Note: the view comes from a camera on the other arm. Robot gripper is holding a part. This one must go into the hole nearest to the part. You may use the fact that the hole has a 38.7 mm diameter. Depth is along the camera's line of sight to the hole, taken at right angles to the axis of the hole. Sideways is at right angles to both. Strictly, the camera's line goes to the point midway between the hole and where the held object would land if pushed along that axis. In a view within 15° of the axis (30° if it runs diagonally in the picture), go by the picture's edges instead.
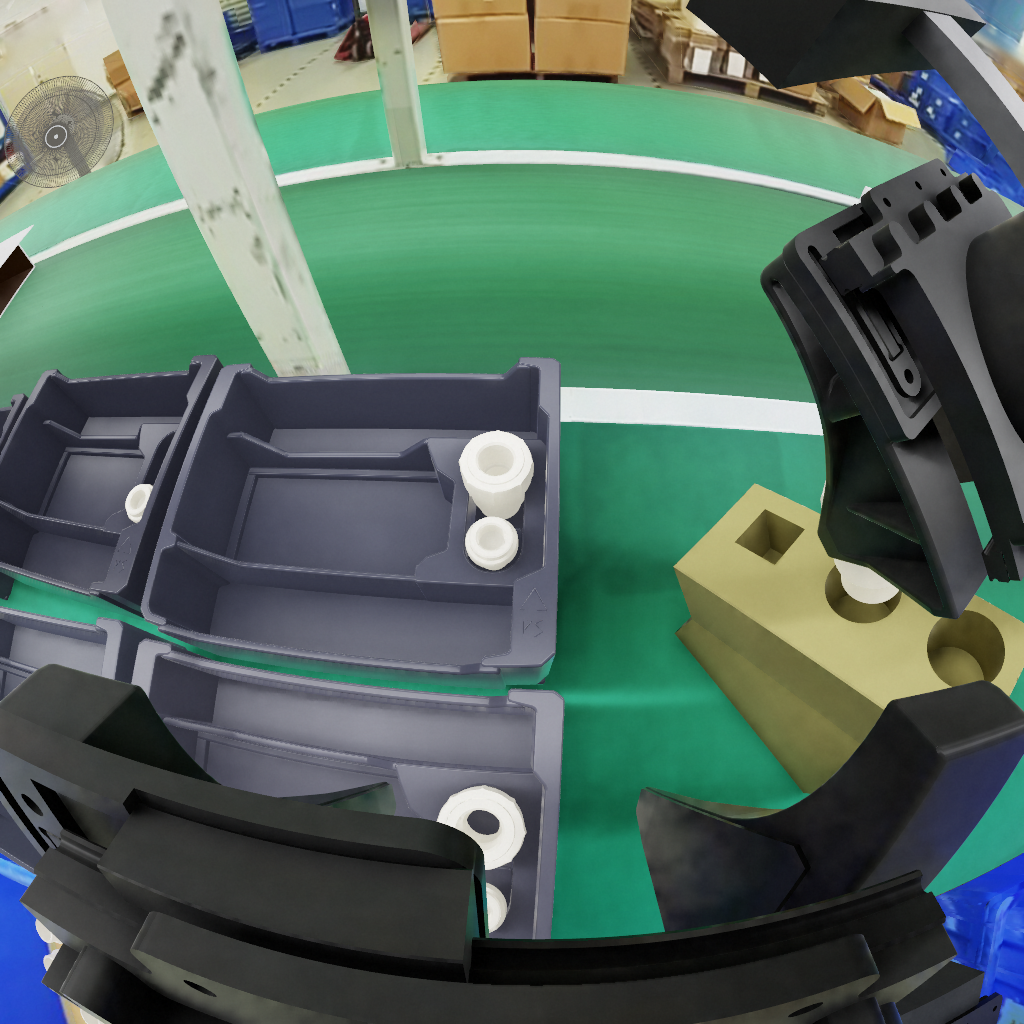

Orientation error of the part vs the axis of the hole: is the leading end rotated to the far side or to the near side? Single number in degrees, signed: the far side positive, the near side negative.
-1
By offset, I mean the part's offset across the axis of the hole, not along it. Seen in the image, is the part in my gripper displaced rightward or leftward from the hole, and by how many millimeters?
Rightward, 3 mm
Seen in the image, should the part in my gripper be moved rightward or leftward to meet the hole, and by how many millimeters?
Leftward, 3 mm
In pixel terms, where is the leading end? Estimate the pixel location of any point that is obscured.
(871, 576)
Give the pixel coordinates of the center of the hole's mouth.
(863, 587)
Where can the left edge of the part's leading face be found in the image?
(841, 574)
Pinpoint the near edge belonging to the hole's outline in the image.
(858, 623)
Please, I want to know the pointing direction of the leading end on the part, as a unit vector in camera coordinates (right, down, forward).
[0.45, 0.69, 0.58]
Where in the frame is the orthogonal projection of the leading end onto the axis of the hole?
(864, 575)
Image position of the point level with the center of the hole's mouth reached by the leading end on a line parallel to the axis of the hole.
(870, 588)
